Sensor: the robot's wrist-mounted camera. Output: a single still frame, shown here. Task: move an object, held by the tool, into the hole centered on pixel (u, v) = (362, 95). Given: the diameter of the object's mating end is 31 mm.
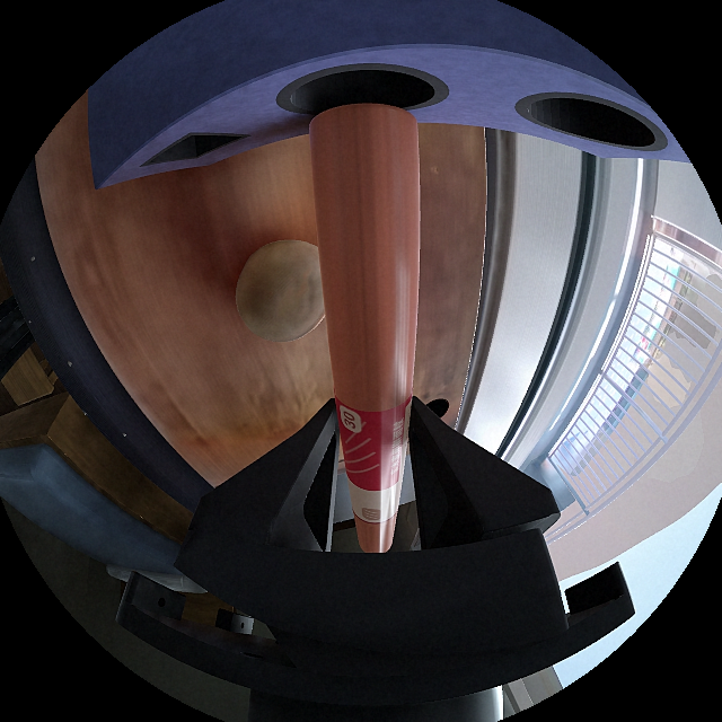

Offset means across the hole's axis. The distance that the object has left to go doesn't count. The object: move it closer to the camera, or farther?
Closer
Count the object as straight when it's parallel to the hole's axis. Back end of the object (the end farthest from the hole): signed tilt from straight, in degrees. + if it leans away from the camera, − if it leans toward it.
-5°
